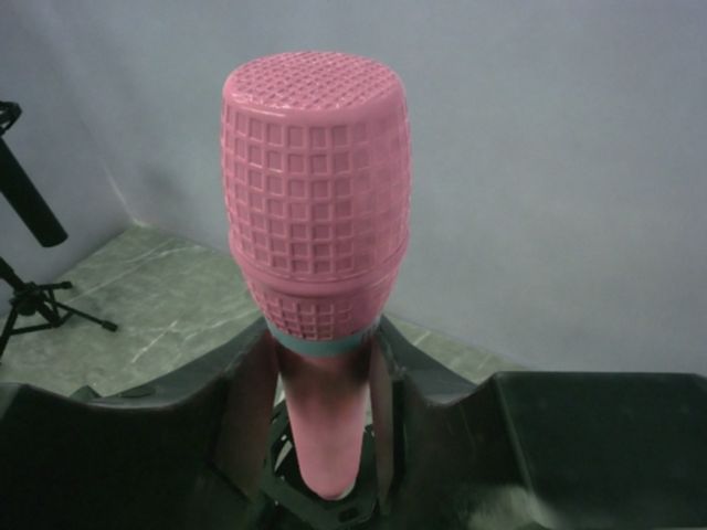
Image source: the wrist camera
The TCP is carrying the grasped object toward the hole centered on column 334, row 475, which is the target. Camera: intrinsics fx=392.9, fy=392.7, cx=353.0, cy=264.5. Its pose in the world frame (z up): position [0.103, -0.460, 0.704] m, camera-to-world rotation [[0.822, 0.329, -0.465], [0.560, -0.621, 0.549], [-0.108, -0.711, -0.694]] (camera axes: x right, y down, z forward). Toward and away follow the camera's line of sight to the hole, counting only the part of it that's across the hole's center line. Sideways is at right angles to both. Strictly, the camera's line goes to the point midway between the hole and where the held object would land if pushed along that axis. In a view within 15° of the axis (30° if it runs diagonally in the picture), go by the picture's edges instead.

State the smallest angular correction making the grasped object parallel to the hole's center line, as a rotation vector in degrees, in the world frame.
[5, -6, 0]
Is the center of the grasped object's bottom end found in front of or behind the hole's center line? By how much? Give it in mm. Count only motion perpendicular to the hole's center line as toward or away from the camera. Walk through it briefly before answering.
Bottom at (330, 485), hole at (334, 475)
Gap along the axis ≈ 23.5 mm
Pushed straight in, it lands at (335, 497)
Its miss has a component of 19.6 px toward the viewer
Scale that way ≈ 1.59 px/mm
Offset = 19.6 / 1.59 = 12.3 mm
=> 12.3 mm in front
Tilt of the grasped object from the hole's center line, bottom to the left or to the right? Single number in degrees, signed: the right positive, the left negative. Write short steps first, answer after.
Bottom at (330, 485)
50 mm back along its center line: (329, 453)
If it were straight, that would be at (316, 454)
The difference has a component of 12.7 px to the right
At about 2.0 px/mm, that's 12.7 / 2.0 = 6.4 mm
Its rear end leans asin(6.4 / 50) = 7° that way, so its bottom points to the left
=> -7
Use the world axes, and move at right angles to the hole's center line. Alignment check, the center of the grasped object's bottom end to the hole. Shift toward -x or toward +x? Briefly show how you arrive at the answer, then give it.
Move to the right ≈ 4.7 mm, along [0.48, 0.88, 0.00]
Move away from the viewer ≈ 12.3 mm, along [-0.88, 0.48, 0.00]
x: 4.7 × 0.48 + 12.3 × -0.88 = -8.6 mm
=> -x
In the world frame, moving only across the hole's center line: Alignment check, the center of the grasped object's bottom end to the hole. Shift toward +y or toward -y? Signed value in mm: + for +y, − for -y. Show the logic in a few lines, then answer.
Move to the right ≈ 4.7 mm, along [0.48, 0.88, 0.00]
Move away from the viewer ≈ 12.3 mm, along [-0.88, 0.48, 0.00]
y: 4.7 × 0.88 + 12.3 × 0.48 = 10.0 mm
=> 10.0
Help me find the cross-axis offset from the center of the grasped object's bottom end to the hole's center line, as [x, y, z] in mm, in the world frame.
[-8.6, 10.0, 0.0]
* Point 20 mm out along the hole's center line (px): (330, 464)
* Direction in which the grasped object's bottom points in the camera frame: [-0.03, 0.72, 0.69]
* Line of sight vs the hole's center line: 19°
